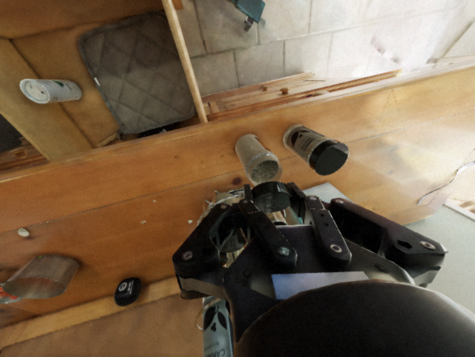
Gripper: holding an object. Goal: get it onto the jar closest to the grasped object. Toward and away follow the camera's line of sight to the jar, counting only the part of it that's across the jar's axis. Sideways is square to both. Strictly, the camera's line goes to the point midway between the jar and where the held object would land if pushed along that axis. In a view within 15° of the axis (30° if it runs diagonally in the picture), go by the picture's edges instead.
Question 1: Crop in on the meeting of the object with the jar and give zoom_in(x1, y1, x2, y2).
zoom_in(200, 130, 300, 230)
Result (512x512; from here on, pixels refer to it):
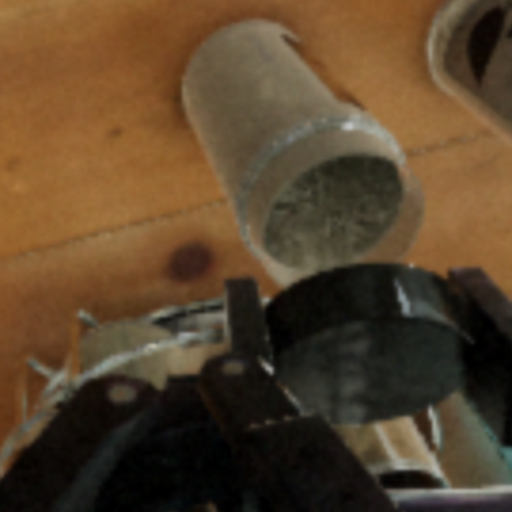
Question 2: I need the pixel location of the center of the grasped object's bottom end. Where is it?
[356, 325]
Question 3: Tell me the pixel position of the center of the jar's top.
[342, 228]
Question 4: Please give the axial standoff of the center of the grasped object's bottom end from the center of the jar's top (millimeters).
20.7 mm
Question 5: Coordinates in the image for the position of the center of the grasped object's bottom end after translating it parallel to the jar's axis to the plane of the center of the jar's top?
[324, 269]
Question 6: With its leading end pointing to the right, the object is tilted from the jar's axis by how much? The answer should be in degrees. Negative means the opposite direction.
17.0
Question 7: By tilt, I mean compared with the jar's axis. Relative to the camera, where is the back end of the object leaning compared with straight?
Away from the camera
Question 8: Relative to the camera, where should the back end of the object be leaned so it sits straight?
Toward the camera
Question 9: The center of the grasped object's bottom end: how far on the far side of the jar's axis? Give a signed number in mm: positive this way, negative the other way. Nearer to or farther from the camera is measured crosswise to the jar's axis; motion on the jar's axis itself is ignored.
7.6
